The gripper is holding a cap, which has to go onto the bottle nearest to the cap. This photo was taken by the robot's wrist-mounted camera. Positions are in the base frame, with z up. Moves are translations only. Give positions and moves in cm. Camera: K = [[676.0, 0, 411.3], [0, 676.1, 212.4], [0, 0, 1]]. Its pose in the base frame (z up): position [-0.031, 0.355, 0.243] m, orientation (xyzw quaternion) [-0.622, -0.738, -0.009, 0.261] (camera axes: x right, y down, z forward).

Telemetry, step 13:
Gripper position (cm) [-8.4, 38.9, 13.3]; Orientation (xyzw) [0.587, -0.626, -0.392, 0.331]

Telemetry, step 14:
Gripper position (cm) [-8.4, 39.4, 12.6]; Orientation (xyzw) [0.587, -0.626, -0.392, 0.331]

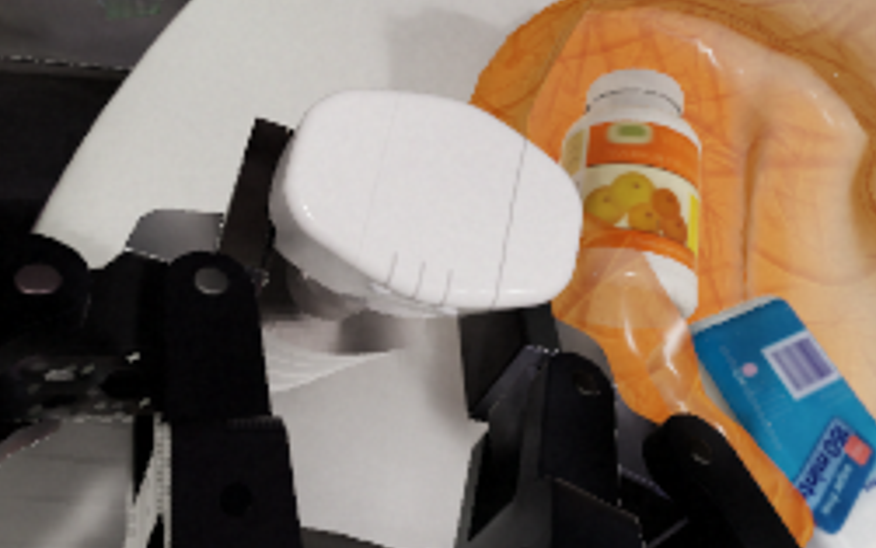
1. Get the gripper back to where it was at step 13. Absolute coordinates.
[-8.4, 38.9, 13.3]

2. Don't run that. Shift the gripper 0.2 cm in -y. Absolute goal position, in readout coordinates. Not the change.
[-8.4, 39.2, 12.6]

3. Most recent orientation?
[0.587, -0.626, -0.392, 0.331]
